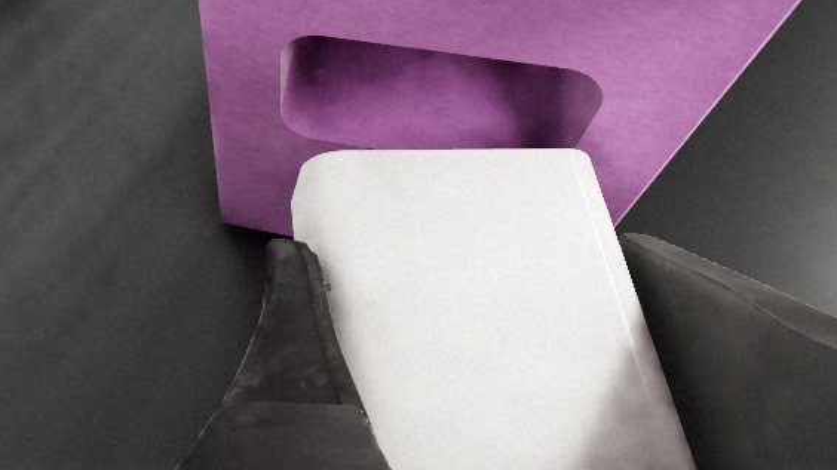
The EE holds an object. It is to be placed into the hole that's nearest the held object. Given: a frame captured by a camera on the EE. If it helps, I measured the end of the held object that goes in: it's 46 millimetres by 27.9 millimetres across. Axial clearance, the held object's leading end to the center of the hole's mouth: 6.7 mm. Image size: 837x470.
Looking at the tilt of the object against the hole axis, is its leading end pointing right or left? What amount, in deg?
13 degrees left
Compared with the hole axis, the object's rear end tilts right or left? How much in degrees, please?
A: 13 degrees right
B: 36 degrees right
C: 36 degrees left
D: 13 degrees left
A
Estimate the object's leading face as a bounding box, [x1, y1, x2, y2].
[286, 147, 604, 212]
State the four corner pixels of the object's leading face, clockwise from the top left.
(306, 149), (604, 147), (534, 210), (286, 212)
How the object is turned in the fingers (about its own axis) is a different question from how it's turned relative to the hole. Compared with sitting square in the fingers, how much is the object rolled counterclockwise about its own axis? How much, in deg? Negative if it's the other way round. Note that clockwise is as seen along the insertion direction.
0
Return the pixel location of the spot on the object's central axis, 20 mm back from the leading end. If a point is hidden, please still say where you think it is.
(455, 305)
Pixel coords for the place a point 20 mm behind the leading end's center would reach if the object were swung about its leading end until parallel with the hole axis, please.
(424, 297)
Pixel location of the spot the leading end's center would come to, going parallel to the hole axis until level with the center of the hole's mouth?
(432, 149)
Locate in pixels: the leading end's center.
(430, 182)
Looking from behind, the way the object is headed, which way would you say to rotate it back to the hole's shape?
Counterclockwise.
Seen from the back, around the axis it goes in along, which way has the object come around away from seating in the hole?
Clockwise
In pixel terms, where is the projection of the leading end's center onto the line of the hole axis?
(423, 142)
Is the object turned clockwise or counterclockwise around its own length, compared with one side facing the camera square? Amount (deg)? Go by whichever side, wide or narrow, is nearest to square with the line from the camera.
19 degrees clockwise
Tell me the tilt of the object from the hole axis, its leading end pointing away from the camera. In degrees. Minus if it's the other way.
-9
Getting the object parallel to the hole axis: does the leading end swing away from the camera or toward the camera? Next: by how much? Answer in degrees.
9 degrees away
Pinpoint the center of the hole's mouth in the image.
(425, 108)
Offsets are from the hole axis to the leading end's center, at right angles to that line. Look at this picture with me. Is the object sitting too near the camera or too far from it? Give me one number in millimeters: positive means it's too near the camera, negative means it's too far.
-12.1 mm
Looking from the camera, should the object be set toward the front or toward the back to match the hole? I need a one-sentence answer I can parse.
It should be set toward the front.
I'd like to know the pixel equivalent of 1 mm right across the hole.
6.5
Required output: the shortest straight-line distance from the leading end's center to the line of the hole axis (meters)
0.0122
